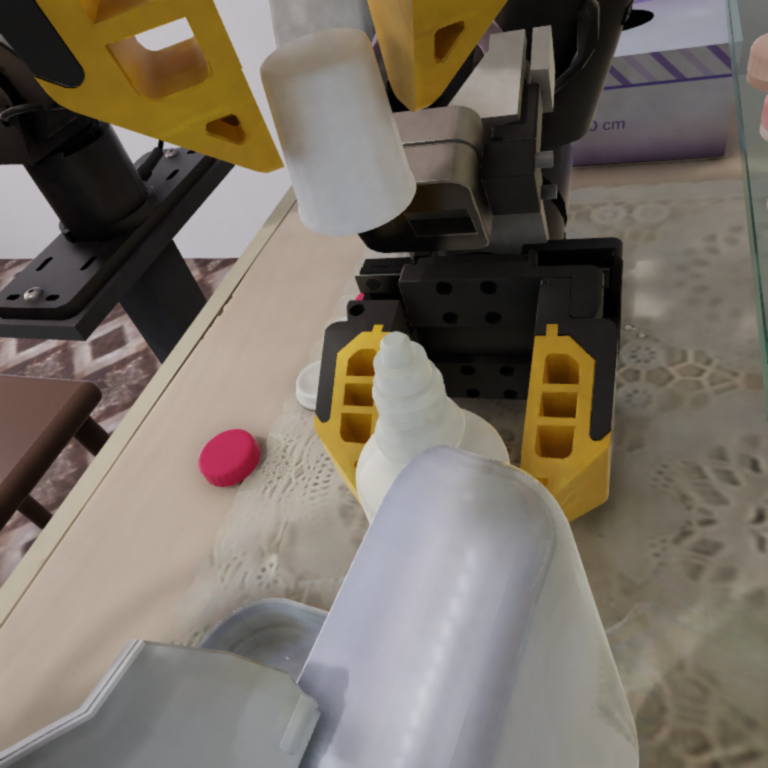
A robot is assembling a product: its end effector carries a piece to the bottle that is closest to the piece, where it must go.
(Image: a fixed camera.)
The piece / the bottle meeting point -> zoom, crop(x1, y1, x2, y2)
crop(150, 30, 530, 410)
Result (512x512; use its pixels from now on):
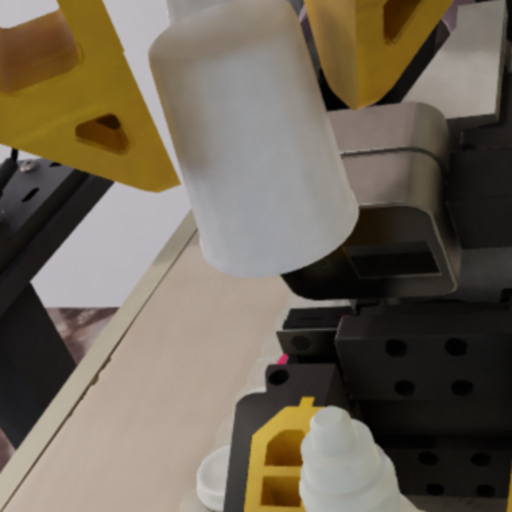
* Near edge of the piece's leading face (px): (293, 272)
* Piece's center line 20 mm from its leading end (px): (241, 103)
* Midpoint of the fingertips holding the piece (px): (254, 132)
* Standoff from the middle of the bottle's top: 31 mm
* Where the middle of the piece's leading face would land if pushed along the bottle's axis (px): (325, 382)

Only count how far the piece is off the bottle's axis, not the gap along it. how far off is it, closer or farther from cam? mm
farther, 9 mm
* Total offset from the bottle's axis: 9 mm
